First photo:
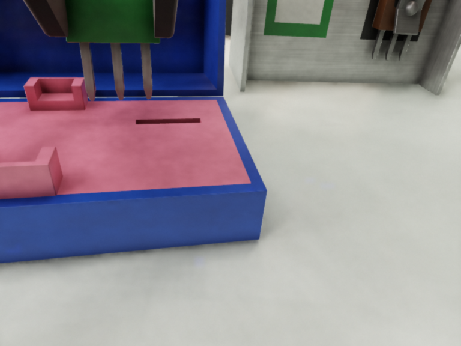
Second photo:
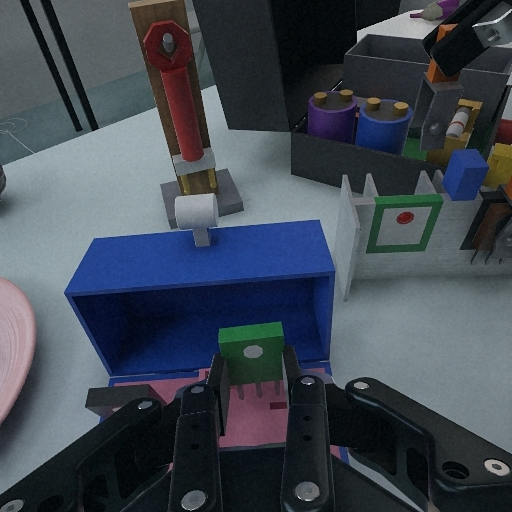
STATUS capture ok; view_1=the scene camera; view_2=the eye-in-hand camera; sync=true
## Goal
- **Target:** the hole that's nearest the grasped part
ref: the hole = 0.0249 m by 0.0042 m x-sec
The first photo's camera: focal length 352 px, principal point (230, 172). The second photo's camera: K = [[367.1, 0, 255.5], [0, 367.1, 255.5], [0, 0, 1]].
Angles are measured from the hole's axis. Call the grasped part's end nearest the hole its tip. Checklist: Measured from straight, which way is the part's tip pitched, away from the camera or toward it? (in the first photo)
The tip is pitched 10° toward the camera.
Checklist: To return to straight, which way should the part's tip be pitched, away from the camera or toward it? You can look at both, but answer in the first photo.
The tip should be pitched 10° away from the camera.
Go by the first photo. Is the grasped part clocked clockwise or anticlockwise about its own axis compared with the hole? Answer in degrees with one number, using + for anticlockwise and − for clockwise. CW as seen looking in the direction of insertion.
3
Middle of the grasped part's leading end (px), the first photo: (121, 99)
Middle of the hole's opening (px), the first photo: (169, 121)
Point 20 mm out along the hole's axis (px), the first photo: (167, 69)
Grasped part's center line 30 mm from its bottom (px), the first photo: (112, 10)
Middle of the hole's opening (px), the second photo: (291, 404)
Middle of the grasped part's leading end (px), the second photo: (260, 397)
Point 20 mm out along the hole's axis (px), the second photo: (291, 390)
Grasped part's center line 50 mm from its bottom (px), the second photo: (251, 337)
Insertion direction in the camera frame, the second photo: [0.07, 0.68, 0.73]
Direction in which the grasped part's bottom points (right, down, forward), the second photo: [0.09, 0.80, 0.60]
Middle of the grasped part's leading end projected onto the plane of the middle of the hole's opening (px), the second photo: (261, 402)
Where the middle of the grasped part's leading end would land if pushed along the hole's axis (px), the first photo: (123, 119)
